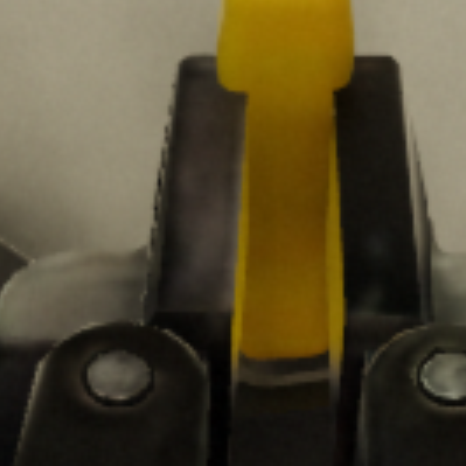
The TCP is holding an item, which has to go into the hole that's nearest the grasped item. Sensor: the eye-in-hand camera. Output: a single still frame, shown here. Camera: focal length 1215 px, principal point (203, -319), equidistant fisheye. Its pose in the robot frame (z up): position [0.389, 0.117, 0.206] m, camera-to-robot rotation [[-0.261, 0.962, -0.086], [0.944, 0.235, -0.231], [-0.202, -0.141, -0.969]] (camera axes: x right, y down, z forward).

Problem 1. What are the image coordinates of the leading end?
(282, 333)

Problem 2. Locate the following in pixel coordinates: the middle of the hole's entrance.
(306, 327)

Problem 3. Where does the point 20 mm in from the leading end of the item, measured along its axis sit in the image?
(283, 214)

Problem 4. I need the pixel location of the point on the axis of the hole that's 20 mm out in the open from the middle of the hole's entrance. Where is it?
(263, 207)

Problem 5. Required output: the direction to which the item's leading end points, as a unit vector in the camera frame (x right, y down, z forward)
[0.03, 0.95, 0.32]

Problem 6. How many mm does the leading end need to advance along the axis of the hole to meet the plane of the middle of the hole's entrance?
2 mm

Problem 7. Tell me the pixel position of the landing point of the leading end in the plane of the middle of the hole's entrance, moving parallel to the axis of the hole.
(285, 341)

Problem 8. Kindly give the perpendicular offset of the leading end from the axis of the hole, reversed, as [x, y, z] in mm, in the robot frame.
[-1.9, 1.8, -1.8]

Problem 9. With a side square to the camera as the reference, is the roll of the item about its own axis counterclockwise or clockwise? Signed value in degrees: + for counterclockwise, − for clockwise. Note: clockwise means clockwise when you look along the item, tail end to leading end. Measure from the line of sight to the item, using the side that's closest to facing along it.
2

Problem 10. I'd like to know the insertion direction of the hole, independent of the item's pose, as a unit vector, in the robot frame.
[0.80, 0.42, -0.42]

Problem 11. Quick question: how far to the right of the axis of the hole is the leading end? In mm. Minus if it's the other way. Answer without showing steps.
-3

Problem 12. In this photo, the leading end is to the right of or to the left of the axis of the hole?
Left

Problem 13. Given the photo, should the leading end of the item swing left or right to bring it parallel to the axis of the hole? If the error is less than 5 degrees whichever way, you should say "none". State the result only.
Right

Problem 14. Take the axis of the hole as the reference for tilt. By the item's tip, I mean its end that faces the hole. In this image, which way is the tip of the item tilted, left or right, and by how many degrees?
Left, 13 degrees

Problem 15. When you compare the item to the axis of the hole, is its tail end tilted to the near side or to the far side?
Near side

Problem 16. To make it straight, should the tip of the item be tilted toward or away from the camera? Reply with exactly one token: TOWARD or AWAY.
TOWARD

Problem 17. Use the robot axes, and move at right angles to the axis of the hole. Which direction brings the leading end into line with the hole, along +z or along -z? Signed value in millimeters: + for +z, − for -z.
-2

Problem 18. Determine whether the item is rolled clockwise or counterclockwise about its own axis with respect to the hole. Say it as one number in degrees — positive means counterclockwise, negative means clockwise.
4

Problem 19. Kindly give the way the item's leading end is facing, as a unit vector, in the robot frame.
[0.87, 0.18, -0.45]

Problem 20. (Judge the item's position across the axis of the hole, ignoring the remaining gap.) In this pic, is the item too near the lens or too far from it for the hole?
Too near

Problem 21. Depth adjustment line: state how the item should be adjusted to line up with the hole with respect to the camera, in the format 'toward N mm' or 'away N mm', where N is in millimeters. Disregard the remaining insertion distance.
away 1 mm
